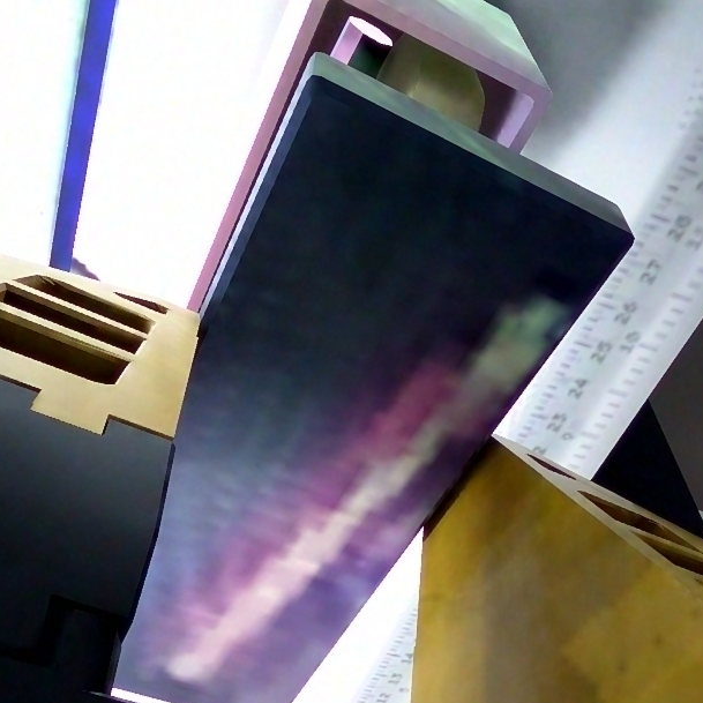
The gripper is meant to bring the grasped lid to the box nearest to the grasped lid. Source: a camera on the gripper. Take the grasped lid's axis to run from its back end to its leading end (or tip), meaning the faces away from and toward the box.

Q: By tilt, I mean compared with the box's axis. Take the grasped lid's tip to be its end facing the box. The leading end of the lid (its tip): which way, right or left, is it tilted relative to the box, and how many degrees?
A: Right, 2°

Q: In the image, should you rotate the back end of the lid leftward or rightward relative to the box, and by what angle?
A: Rightward, 2°

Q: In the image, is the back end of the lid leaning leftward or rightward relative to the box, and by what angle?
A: Leftward, 2°

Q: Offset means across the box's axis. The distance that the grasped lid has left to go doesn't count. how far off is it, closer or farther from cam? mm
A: farther, 3 mm

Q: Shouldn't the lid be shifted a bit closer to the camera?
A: Yes

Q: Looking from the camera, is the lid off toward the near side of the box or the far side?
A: Far side
